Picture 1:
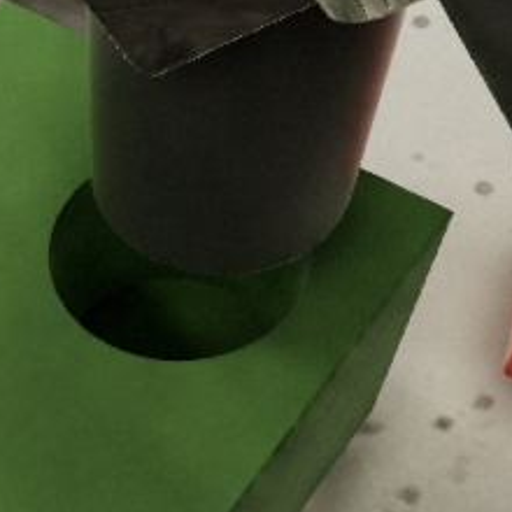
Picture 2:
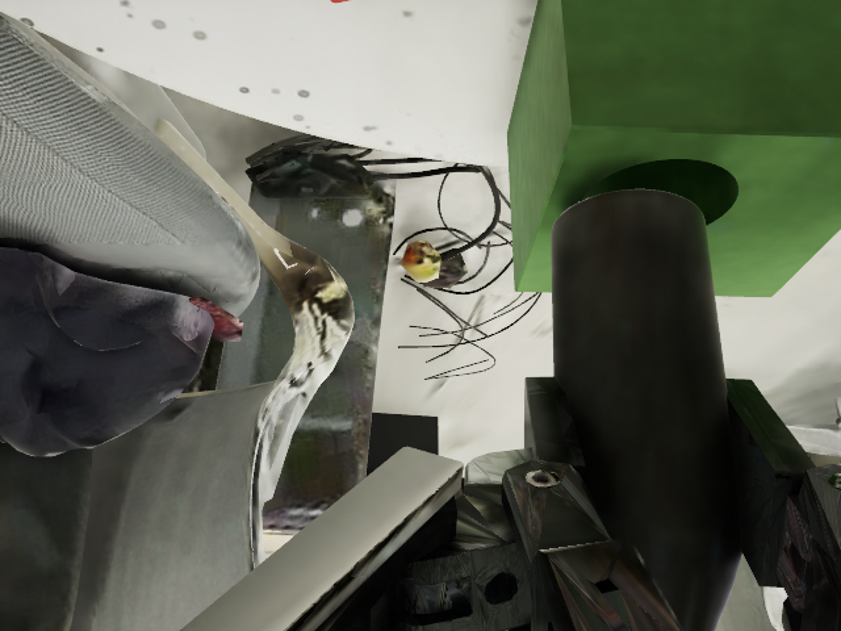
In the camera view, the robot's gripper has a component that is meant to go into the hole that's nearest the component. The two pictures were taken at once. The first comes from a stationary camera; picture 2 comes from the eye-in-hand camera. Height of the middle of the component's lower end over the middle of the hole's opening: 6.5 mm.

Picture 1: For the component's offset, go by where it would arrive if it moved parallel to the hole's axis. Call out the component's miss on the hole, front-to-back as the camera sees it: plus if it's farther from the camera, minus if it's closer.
+6.4 mm
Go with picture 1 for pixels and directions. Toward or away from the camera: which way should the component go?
Toward the camera
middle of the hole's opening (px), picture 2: [657, 203]
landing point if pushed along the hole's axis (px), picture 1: [215, 210]
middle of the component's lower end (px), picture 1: [220, 176]
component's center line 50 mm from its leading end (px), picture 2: [643, 460]
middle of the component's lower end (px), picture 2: [626, 226]
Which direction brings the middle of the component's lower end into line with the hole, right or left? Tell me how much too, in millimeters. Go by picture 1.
left, 4.3 mm
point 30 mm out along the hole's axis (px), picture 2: [674, 331]
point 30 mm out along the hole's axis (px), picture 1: [191, 67]
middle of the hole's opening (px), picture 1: [178, 249]
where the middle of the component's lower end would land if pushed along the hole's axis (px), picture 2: [623, 200]
